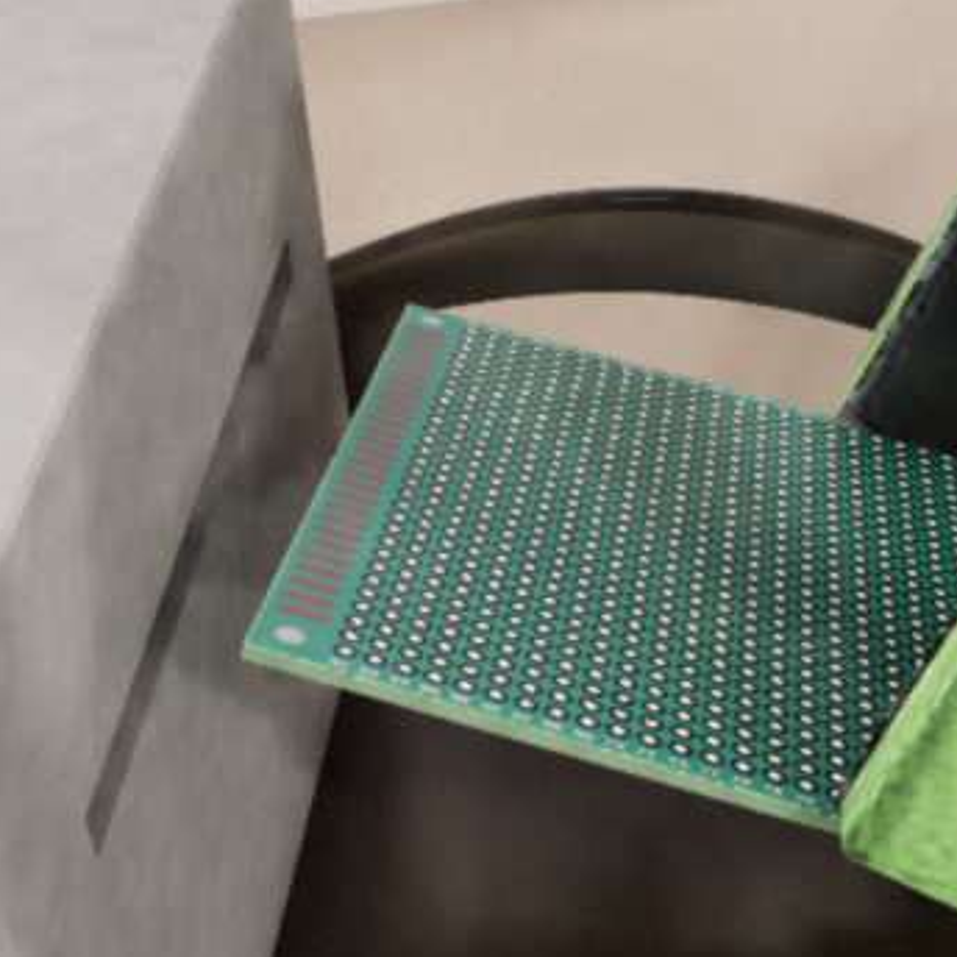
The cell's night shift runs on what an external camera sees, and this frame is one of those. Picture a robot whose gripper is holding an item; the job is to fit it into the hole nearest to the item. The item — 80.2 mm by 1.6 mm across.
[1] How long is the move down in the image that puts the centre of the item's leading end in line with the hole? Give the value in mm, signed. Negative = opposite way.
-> 6.4

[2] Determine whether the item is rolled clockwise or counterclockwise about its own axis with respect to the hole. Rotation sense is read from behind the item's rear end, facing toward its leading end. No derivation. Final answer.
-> clockwise

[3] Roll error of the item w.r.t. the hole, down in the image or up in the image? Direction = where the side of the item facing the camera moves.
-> up

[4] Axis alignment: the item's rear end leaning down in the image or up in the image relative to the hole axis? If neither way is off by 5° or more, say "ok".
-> down

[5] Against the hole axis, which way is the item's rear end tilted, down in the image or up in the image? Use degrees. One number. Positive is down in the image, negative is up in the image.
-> 13

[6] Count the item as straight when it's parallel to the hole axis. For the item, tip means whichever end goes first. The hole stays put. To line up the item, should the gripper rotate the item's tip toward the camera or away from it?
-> Rotate the tip 7° away from the camera.

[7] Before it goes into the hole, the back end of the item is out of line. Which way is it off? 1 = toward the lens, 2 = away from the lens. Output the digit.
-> 2

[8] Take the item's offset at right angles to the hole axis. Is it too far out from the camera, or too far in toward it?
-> Too far in toward the camera, 3.4 mm.

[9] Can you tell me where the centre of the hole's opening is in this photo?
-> (204, 508)

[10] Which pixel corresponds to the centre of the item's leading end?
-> (338, 451)

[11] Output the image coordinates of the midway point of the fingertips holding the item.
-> (900, 715)

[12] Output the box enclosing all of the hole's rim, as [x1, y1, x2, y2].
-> [84, 236, 293, 860]

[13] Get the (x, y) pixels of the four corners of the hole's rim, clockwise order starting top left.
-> (287, 236), (293, 277), (97, 860), (84, 819)

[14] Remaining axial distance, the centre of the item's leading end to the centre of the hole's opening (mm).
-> 14.3 mm

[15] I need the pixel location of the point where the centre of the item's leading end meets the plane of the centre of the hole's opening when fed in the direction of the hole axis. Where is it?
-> (198, 444)
